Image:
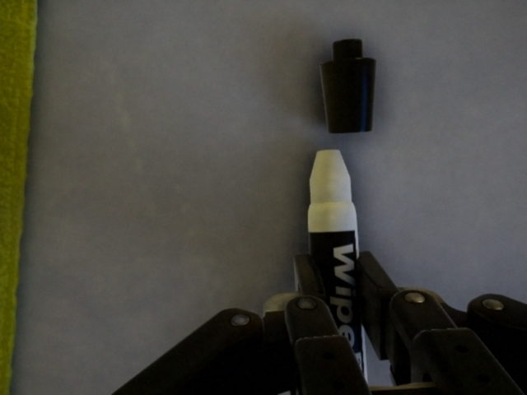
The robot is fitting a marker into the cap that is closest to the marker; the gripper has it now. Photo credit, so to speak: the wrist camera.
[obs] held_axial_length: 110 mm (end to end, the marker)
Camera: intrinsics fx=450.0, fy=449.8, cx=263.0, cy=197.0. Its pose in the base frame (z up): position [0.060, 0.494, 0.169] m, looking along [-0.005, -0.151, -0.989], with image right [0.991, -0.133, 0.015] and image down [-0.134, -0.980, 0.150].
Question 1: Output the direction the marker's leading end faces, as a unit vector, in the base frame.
[0.09, 0.98, -0.20]
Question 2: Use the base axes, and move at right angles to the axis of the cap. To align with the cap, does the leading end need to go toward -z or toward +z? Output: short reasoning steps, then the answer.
Move to the right ≈ 7.8 mm, along [0.98, -0.07, 0.18]
Move further from the camera ≈ -2.1 mm, along [0.18, 0.00, -0.98]
z: 7.8 × 0.18 + -2.1 × -0.98 = 3.5 mm
=> +z
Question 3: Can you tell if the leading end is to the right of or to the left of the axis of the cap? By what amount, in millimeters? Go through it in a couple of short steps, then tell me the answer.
Leading end at (328, 151), cap at (350, 131)
Gap along the axis ≈ 6.8 mm
Pushed straight in, it lands at (327, 132)
Its miss has a component of 22.5 px to the left
Scale that way ≈ 2.87 px/mm
Offset = 22.5 / 2.87 = 7.8 mm
=> Left, 7.8 mm
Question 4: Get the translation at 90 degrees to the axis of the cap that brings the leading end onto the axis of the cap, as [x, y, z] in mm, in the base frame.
[7.3, -0.6, 3.5]
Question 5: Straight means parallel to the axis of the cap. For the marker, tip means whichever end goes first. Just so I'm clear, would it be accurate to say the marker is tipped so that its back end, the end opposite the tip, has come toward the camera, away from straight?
Yes
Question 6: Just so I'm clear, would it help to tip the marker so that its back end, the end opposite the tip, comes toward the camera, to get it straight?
No
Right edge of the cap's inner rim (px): (371, 129)
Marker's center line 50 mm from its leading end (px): (335, 291)
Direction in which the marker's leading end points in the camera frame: [-0.05, -1.00, 0.05]
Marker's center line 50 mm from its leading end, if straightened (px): (333, 283)
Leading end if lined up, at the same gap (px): (350, 150)
